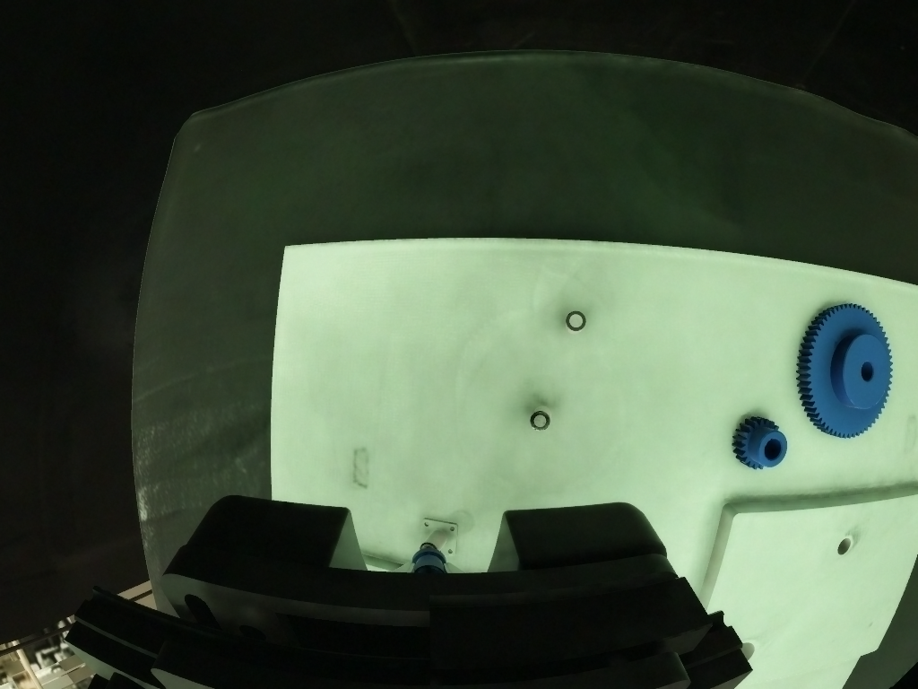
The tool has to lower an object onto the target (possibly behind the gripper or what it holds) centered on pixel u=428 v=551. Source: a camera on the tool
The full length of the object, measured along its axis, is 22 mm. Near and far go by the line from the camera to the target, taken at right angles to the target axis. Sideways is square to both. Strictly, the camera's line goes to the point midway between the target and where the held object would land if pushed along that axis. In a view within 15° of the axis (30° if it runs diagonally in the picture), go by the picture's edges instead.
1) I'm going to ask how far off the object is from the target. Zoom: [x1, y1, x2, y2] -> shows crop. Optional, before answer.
[380, 510, 480, 610]
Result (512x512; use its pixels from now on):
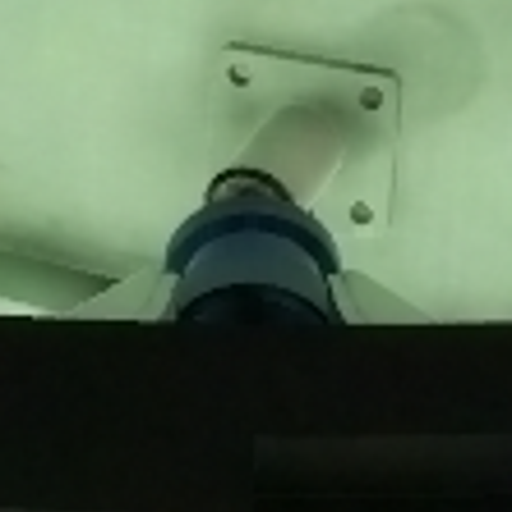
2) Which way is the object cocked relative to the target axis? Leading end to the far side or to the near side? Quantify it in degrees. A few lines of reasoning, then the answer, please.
Leading end at (252, 267)
10 mm back along its center line: (252, 326)
If it were straight, that would be at (211, 323)
The difference has a component of 17.0 px to the near side
At about 10.18 px/mm, that's 17.0 / 10.18 = 1.7 mm
Its tail end leans asin(1.7 / 10) = 10° that way, so its leading end points to the far side
So: Far side, 10°
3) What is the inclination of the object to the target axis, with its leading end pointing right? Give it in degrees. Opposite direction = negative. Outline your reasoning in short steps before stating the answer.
Leading end at (252, 267)
10 mm back along its center line: (252, 326)
If it were straight, that would be at (211, 323)
The difference has a component of 34.4 px right
At about 12.95 px/mm, that's 34.4 / 12.95 = 2.7 mm
Its tail end leans asin(2.7 / 10) = 16° that way, so its leading end points left
So: -16
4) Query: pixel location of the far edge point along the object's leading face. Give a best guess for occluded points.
(209, 329)
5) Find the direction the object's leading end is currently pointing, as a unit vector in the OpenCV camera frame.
[-0.06, 0.05, 1.00]
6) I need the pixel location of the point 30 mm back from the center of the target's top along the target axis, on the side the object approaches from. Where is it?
(117, 377)
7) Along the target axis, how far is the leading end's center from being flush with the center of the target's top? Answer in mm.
9.7 mm
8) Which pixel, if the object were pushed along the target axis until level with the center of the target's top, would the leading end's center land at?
(289, 217)
